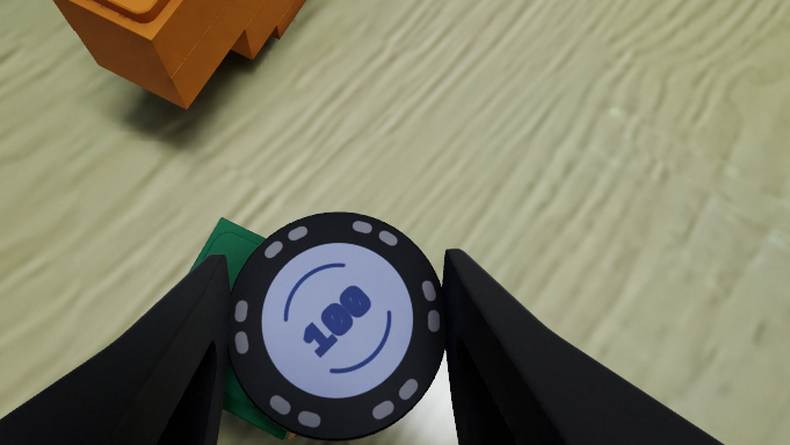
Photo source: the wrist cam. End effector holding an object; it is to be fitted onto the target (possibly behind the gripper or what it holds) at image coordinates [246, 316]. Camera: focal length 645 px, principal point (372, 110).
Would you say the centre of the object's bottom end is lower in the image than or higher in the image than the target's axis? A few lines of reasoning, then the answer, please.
Leading end at (337, 320), target at (246, 316)
Gap along the axis ≈ 4.5 mm
Pushed straight on, it lands at (337, 323)
Its miss has a component of 6.0 px down in the image
Scale that way ≈ 5.5 px/mm
Offset = 6.0 / 5.5 = 1.1 mm
Answer: lower
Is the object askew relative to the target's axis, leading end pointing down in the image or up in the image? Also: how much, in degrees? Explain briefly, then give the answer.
Leading end at (337, 320)
10 mm back along its center line: (337, 306)
If it were straight, that would be at (337, 311)
The difference has a component of 4.9 px up in the image
At about 6.1 px/mm, that's 4.9 / 6.1 = 0.8 mm
Its back end leans asin(0.8 / 10) = 5° that way, so its leading end points down in the image
Answer: down, 5°
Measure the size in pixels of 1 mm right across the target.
5.3
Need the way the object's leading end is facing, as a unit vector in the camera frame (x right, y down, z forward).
[-0.04, 0.50, 0.86]
